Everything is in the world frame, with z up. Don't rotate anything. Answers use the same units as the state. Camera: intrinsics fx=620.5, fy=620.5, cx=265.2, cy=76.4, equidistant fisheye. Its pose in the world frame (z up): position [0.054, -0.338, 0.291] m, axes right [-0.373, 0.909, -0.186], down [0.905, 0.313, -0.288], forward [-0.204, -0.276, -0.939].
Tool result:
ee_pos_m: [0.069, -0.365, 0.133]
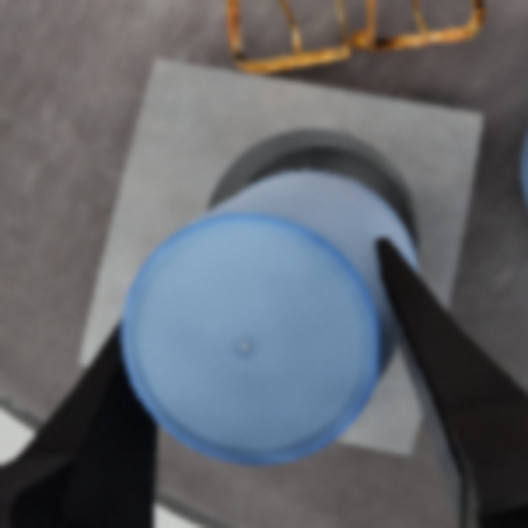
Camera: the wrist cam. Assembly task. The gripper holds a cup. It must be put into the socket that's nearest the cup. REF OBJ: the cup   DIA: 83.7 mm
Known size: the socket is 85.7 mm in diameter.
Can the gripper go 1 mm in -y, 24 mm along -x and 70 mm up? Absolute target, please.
[0.045, -0.366, 0.203]
